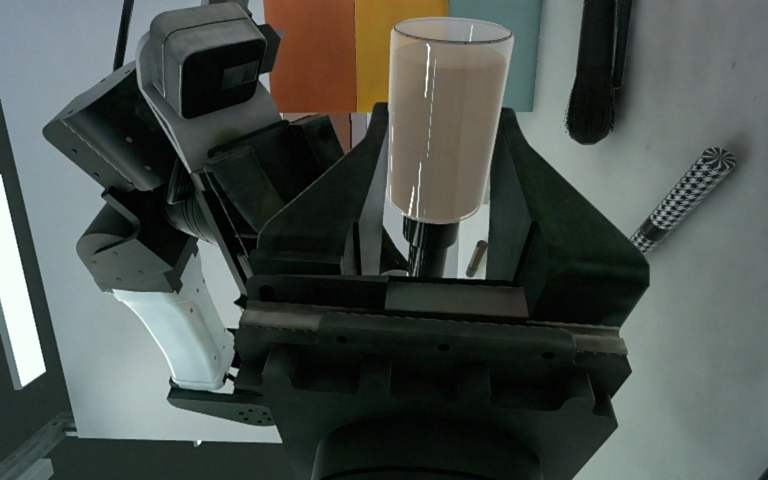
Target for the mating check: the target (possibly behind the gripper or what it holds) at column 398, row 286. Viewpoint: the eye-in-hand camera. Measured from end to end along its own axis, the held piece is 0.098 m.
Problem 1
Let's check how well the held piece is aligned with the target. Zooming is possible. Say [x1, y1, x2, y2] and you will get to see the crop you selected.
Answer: [330, 150, 540, 360]
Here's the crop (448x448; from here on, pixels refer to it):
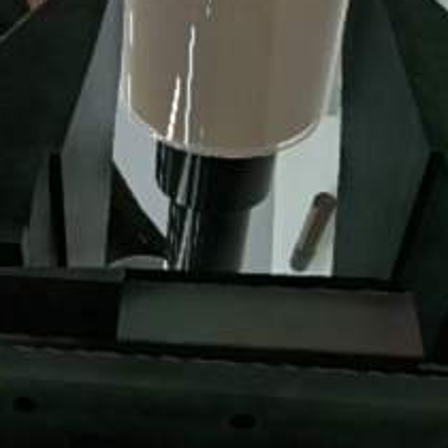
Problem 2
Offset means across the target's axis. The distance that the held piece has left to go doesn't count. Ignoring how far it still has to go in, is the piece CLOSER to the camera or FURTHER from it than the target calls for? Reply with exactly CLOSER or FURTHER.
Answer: CLOSER
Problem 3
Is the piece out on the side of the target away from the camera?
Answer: No
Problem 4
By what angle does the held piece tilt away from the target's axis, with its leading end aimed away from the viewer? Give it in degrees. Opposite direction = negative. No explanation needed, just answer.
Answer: -4
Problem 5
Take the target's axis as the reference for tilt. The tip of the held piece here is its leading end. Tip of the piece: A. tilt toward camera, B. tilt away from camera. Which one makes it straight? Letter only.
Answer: B
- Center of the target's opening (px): x=145, y=291
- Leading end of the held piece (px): x=204, y=261
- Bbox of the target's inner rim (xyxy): [96, 257, 192, 327]
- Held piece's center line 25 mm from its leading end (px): x=215, y=160
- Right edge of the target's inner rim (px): x=193, y=296
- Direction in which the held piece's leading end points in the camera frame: [-0.03, 0.80, 0.59]
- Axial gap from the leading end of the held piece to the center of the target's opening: 16.6 mm
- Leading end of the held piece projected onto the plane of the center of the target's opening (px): x=197, y=315
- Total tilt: 4°
